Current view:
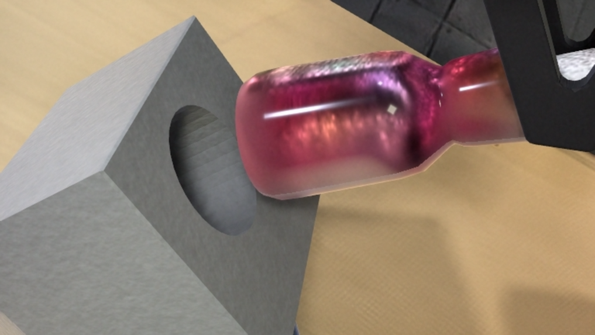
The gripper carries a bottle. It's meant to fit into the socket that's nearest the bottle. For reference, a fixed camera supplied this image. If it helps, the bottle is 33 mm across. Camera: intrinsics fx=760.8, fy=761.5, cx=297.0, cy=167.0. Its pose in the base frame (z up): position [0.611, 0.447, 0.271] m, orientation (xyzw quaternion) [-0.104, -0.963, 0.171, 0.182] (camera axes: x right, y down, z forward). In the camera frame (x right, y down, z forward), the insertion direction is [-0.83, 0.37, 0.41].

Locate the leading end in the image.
(258, 138)

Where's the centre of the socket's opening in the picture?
(215, 169)

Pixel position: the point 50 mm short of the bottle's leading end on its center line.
(453, 104)

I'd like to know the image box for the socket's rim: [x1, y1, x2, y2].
[169, 105, 256, 235]

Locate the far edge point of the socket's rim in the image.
(244, 155)

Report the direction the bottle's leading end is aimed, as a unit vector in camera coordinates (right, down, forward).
[-0.93, 0.15, 0.34]

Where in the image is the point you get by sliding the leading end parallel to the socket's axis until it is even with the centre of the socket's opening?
(228, 152)

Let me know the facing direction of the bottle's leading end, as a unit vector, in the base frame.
[0.74, -0.21, -0.64]

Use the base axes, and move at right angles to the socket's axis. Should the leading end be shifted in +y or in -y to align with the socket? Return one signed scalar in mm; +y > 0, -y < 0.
6

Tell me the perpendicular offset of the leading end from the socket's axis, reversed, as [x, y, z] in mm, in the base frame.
[6.1, 5.9, 5.2]

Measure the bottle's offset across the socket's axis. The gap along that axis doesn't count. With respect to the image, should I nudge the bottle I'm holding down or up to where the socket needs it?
down

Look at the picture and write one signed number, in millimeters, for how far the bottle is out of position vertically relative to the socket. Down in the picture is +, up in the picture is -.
-2 mm

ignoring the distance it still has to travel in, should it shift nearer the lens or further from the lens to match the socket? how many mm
nearer the lens, 10 mm

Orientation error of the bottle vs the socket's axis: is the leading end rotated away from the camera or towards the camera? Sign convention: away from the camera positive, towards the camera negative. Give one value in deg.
-3

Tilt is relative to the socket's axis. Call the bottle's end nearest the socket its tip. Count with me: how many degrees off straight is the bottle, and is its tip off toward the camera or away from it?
3 degrees, toward the camera.
